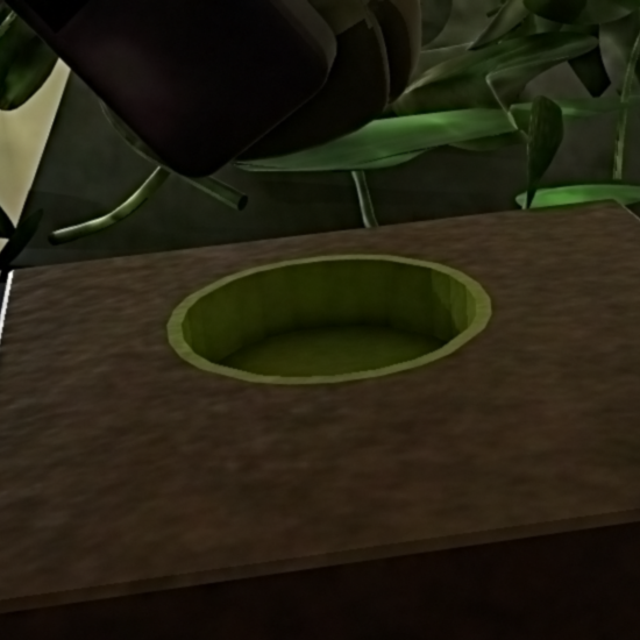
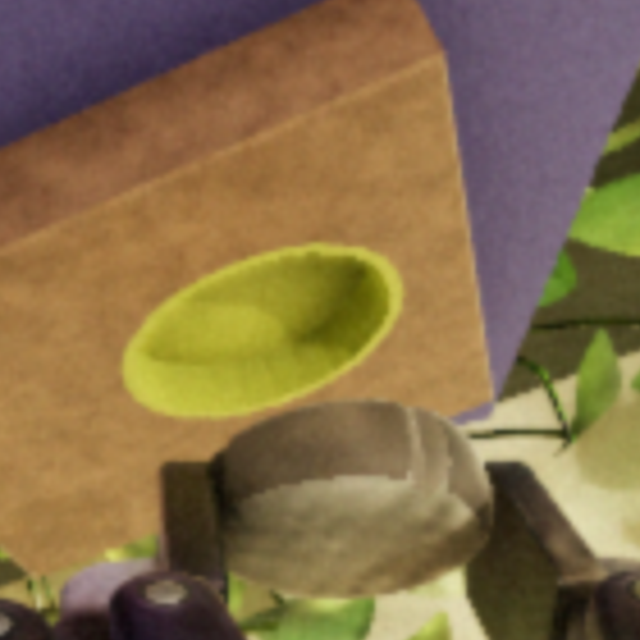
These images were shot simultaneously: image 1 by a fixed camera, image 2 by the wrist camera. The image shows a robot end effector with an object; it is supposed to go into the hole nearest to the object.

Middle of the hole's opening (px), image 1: (328, 312)
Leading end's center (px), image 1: (280, 97)
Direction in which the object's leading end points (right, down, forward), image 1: [0.17, 0.77, 0.62]
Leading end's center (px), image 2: (336, 460)
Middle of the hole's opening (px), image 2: (263, 338)
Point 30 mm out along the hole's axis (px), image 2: (323, 498)
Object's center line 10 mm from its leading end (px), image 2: (342, 518)
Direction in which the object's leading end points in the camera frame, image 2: [-0.01, -0.84, 0.54]
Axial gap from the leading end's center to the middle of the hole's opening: 26.6 mm
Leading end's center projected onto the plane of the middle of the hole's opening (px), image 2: (281, 319)
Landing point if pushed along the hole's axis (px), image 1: (300, 305)
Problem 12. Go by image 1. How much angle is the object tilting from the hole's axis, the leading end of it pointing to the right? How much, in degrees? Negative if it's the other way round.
+7
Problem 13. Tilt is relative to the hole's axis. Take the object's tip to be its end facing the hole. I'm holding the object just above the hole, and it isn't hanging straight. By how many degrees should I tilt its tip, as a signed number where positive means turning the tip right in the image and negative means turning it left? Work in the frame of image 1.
-7°
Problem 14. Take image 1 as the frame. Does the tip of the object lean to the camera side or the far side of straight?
It leans to the far side, by 13°.
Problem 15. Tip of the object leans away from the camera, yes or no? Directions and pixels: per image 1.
Yes
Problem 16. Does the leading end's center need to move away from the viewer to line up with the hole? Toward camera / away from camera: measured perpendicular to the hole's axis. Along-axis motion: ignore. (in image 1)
No
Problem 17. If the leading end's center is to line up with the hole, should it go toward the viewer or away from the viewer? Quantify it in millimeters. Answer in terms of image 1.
Toward, 3.5 mm
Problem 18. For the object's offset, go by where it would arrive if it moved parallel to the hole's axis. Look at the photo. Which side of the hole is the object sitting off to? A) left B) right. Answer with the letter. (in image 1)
A
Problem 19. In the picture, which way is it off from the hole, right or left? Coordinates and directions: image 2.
right
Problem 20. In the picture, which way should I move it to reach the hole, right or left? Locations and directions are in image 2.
left
